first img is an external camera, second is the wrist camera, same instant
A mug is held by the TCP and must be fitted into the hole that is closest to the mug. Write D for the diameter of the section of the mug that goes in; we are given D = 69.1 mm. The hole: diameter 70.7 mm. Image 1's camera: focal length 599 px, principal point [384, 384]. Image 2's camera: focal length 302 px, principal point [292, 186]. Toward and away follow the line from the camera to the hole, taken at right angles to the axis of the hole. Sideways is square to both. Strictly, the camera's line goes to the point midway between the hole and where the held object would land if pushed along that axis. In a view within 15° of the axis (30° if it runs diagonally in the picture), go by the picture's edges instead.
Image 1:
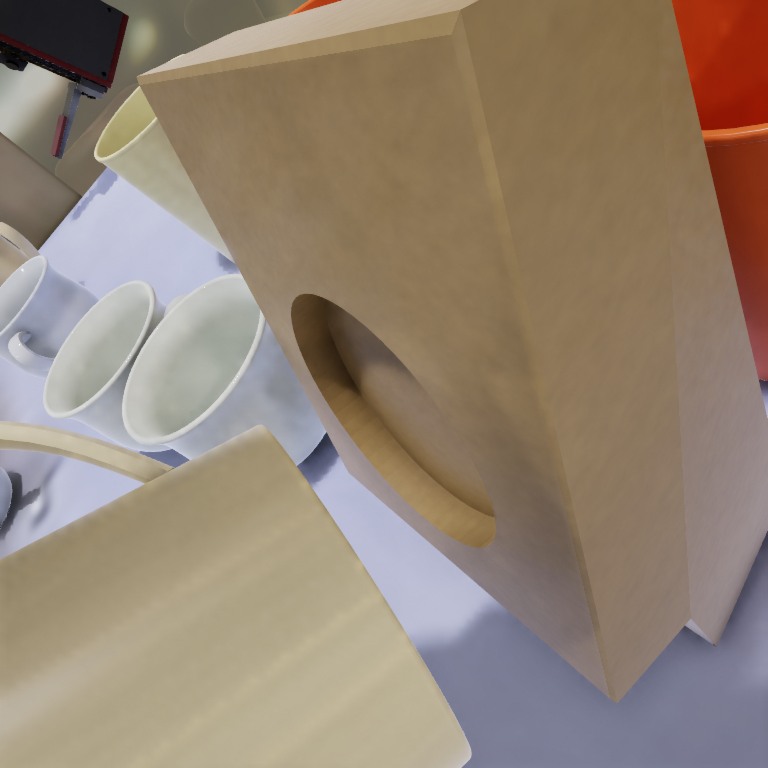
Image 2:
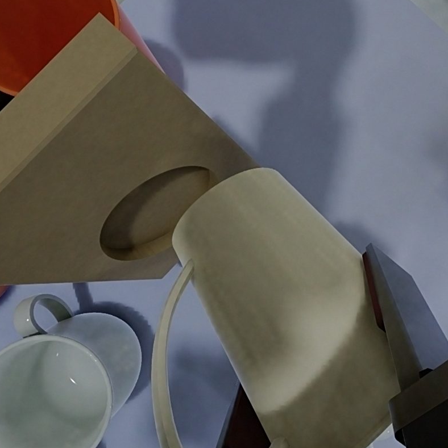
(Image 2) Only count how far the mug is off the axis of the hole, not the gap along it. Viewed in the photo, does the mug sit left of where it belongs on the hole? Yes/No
No

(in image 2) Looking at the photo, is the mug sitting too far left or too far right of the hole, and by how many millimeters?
Too far right, 26.8 mm

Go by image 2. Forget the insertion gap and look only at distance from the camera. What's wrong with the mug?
Too close to the camera.

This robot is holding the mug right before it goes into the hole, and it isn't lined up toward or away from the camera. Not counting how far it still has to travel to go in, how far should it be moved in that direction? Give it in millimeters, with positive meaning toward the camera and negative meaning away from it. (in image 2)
-5.1 mm

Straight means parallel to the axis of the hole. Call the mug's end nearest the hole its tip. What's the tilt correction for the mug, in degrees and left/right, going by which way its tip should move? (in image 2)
6° left

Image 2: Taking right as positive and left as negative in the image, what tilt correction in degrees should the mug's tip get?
-6°

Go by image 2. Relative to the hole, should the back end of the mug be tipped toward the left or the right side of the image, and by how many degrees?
Toward the right side, 6 degrees
